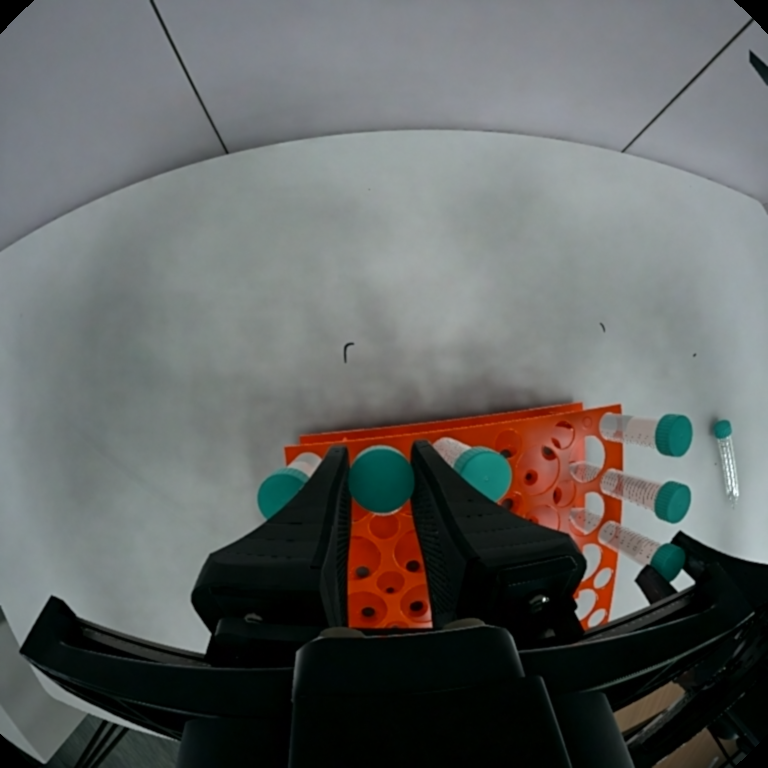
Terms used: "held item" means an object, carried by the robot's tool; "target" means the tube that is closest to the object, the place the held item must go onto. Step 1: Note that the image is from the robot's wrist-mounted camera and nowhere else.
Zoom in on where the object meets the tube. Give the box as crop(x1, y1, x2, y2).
crop(330, 400, 470, 540)
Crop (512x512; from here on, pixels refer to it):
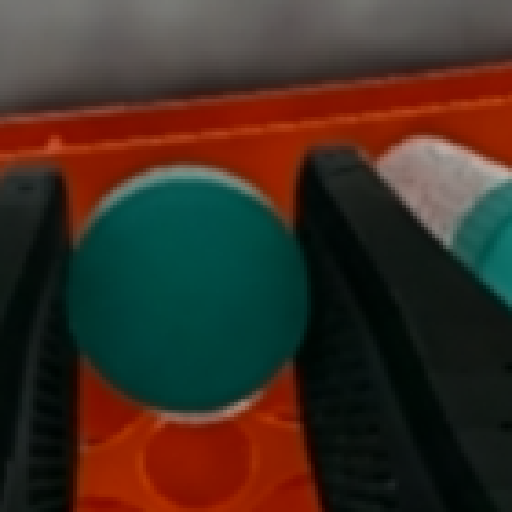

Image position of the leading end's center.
(185, 280)

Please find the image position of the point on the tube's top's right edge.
(282, 340)

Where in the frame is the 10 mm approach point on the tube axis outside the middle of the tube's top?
(203, 372)

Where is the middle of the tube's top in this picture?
(196, 342)

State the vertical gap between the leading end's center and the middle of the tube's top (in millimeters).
5 mm

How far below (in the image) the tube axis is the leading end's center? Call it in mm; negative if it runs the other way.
-7

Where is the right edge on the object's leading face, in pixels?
(300, 278)

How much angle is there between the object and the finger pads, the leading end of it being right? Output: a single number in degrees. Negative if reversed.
0

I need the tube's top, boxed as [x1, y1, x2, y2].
[110, 259, 282, 422]

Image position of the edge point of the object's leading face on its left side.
(69, 280)

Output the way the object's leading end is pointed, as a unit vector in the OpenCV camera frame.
[-0.04, 0.10, 0.99]

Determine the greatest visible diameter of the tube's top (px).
173 px

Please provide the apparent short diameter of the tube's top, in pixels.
162 px

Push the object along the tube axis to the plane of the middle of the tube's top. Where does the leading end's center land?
(183, 269)

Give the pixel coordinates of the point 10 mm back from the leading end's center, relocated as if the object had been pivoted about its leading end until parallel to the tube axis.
(191, 306)

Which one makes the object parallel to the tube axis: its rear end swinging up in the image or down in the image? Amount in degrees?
Down, 4°
